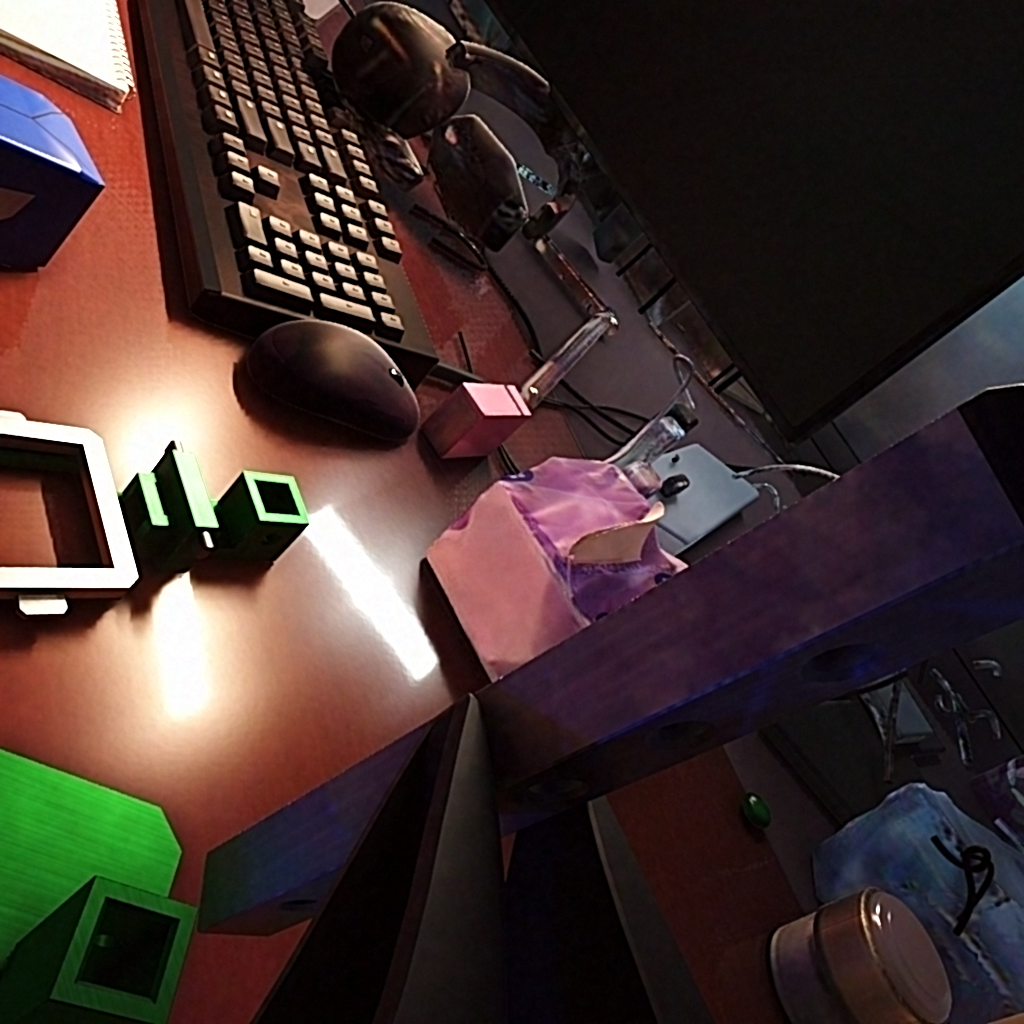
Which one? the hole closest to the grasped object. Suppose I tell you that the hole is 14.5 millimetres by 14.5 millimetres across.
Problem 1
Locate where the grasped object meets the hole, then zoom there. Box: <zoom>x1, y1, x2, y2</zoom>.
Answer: <zoom>30, 604, 450, 1024</zoom>
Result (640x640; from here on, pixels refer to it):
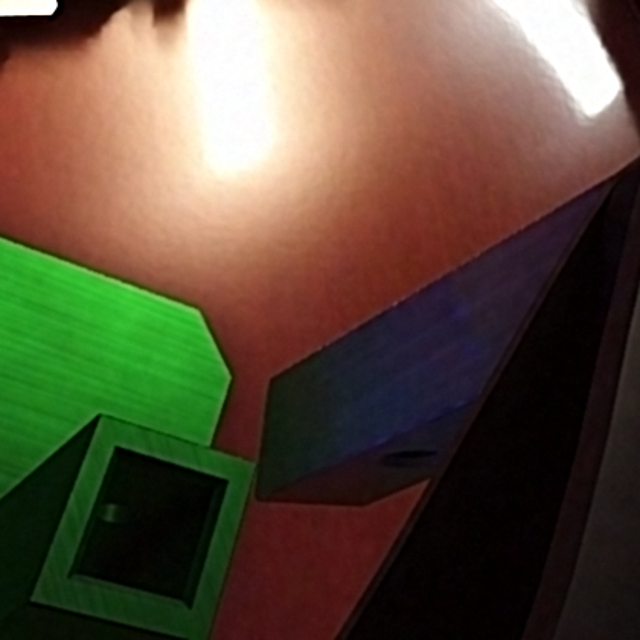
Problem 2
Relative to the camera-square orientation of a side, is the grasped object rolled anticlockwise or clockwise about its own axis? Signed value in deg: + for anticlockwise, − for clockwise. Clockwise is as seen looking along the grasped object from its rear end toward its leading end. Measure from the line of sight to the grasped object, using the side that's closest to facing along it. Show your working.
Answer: Across its leading end, its midline runs from [300, 504] to [312, 392]
Square to the camera, that would run from [325, 499] to [288, 396]
So it's rolled about 28° clockwise
Final answer: -28
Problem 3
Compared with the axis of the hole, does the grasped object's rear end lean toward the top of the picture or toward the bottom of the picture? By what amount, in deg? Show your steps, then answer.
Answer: Leading end at [306, 447]
30 mm back along its center line: [430, 384]
If it were straight, that would be at [438, 355]
The difference has a component of 29.9 px toward the bottom of the picture
At about 8.71 px/mm, that's 29.9 / 8.71 = 3.4 mm
Its rear end leans asin(3.4 / 30) = 7° that way, so its leading end points toward the top of the picture
Final answer: down, 7 deg
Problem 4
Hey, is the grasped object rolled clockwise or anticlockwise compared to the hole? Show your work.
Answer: Across its leading end, its midline runs from [300, 504] to [312, 392]
Matched to the hole, that would run from [290, 503] to [322, 394]
So it's rolled about 12° anticlockwise
Final answer: anticlockwise
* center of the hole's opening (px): [152, 526]
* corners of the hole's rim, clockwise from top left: [117, 451], [223, 483], [188, 604], [72, 574]
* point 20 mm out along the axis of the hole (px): [220, 477]
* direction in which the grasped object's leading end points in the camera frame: [-0.65, 0.50, 0.57]
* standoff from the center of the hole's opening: 32.9 mm
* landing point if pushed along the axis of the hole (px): [188, 530]
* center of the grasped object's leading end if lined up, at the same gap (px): [269, 441]
